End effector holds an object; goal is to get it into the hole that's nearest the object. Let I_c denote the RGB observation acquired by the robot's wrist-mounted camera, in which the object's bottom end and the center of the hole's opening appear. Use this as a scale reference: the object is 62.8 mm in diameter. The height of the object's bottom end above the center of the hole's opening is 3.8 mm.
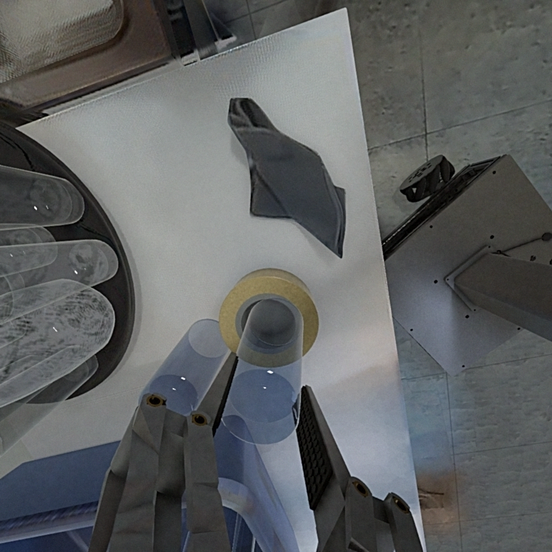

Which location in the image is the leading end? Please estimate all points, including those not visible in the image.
[275, 322]
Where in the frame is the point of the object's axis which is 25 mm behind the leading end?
[273, 334]
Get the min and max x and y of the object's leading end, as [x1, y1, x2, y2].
[248, 297, 303, 345]
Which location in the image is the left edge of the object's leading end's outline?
[248, 317]
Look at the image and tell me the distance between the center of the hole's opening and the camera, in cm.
27.2 cm
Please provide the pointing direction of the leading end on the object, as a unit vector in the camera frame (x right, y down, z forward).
[0.09, -0.32, 0.94]
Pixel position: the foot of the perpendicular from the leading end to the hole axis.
[267, 326]
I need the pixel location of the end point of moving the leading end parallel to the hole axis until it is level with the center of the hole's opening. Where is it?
[275, 320]
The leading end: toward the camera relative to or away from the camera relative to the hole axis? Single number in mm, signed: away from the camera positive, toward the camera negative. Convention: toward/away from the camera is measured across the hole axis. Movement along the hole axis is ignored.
-6.6
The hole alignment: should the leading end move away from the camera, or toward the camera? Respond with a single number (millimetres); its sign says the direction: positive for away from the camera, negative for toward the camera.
6.6
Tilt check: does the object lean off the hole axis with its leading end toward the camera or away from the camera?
Toward
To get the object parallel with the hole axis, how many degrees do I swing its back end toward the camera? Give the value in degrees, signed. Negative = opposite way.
4
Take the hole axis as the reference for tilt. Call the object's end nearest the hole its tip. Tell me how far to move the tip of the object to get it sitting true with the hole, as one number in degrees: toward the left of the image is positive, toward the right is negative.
2°
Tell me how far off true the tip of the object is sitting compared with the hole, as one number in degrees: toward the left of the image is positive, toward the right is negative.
-2°
